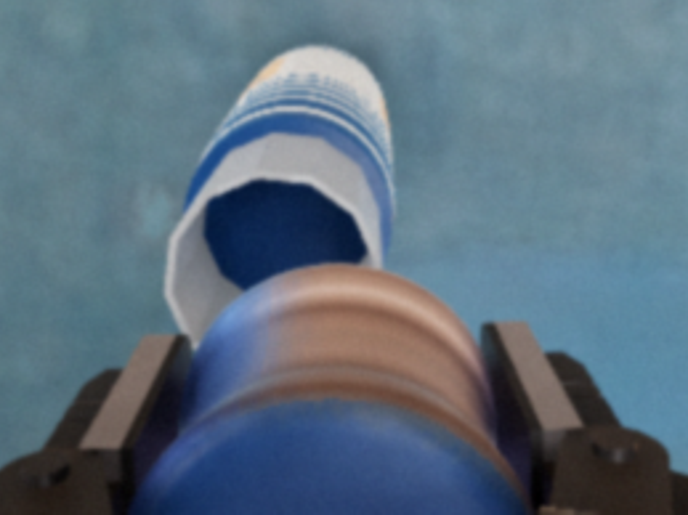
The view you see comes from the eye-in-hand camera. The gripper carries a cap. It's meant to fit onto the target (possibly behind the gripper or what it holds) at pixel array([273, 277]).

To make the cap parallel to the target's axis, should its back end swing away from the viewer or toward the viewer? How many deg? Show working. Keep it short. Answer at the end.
If it were straight, the cap would be seen about 27° from end-on
It's seen about 32° from end-on
Its back end leans 32 - 27 = 5° away from the viewer, so its leading end points toward the viewer
Answer: toward, 5°
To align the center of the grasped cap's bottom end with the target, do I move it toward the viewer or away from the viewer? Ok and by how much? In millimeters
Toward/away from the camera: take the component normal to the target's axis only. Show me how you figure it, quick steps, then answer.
Leading end at (338, 410), target at (273, 277)
Gap along the axis ≈ 33.0 mm
Pushed straight on, it lands at (342, 322)
Its miss has a component of 34.4 px away from the viewer
Scale that way ≈ 5.25 px/mm
Offset = 34.4 / 5.25 = 6.6 mm
Answer: toward, 6.6 mm
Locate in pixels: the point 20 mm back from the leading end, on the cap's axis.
(334, 498)
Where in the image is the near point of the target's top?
(288, 170)
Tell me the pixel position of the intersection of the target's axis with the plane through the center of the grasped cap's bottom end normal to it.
(252, 355)
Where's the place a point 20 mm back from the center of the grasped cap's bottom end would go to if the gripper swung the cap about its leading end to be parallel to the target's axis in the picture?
(334, 486)
